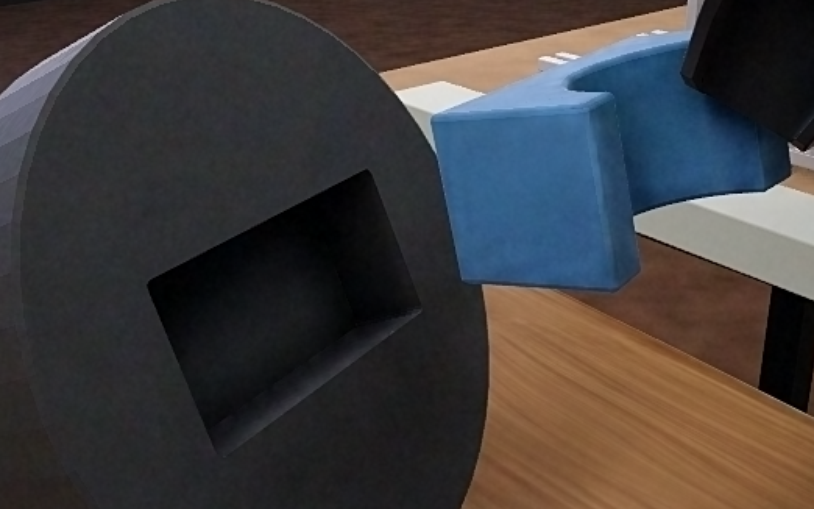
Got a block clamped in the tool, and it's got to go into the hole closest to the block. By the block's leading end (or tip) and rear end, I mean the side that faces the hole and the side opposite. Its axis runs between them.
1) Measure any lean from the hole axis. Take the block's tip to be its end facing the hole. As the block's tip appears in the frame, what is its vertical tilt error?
Tip tilted up

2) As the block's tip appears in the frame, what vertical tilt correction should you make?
Tip tilted down

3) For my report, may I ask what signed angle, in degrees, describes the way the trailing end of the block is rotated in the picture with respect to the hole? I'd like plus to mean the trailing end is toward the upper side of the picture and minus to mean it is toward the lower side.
-11°

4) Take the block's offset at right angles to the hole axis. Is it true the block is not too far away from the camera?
No

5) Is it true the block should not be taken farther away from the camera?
Yes

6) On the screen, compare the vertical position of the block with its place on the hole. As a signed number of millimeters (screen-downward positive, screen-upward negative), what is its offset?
-13.0 mm

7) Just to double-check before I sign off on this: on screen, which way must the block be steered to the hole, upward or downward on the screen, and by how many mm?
Downward, 13.0 mm

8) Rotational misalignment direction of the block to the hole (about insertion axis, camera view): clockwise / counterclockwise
clockwise

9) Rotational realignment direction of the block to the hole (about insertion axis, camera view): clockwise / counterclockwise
counterclockwise

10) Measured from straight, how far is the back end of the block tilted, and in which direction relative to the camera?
9°, toward the camera
